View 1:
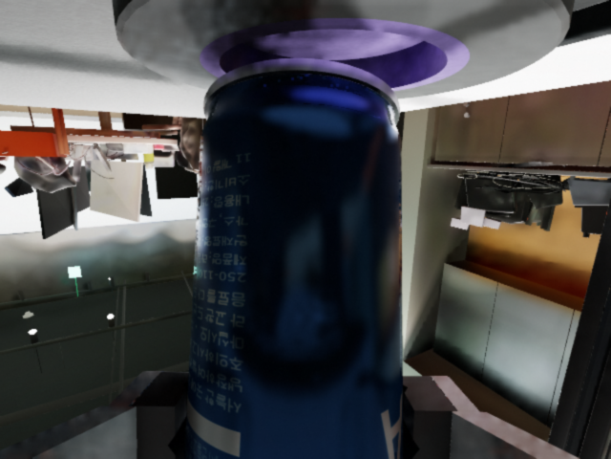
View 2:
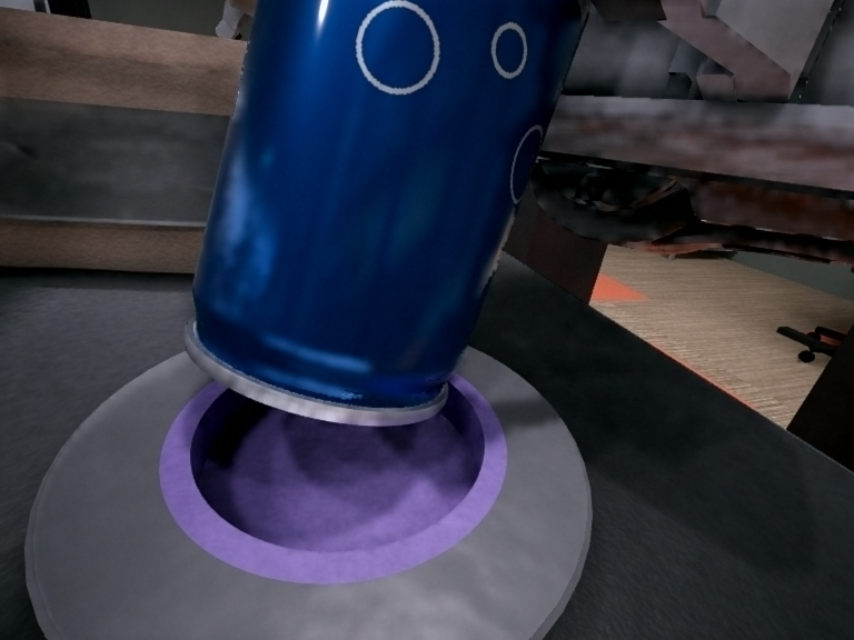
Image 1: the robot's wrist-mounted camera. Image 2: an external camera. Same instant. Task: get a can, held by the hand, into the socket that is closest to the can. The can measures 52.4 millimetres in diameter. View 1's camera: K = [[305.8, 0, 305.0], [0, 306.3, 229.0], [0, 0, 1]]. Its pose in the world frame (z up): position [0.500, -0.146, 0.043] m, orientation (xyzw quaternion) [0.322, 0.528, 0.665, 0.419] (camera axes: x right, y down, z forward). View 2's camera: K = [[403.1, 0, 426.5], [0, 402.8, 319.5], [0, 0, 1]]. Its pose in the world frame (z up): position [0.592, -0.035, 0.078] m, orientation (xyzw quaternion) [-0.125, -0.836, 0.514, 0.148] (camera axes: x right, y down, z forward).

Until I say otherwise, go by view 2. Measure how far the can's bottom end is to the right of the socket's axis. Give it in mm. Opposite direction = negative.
-5
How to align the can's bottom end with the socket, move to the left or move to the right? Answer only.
right
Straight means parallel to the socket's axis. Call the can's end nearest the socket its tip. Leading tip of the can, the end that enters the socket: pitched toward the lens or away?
Toward the lens
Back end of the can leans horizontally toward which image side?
Right
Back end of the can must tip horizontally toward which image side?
Left
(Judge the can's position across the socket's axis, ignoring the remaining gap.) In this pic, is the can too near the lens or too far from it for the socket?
Too far
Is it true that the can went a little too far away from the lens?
Yes
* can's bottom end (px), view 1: x=302, y=116
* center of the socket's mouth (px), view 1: x=330, y=72
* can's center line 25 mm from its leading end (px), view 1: x=300, y=206
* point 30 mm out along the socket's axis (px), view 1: x=327, y=185
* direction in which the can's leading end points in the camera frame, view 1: [0.02, -1.00, 0.08]
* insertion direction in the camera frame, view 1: [0.01, -0.97, -0.24]
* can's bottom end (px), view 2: x=326, y=360
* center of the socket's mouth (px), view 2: x=348, y=421
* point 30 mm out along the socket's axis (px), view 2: x=354, y=287
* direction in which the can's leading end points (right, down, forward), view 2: [-0.32, 0.93, 0.18]
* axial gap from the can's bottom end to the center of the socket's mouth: 11 mm
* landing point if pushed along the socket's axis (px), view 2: x=325, y=404
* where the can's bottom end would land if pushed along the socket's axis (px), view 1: x=302, y=72
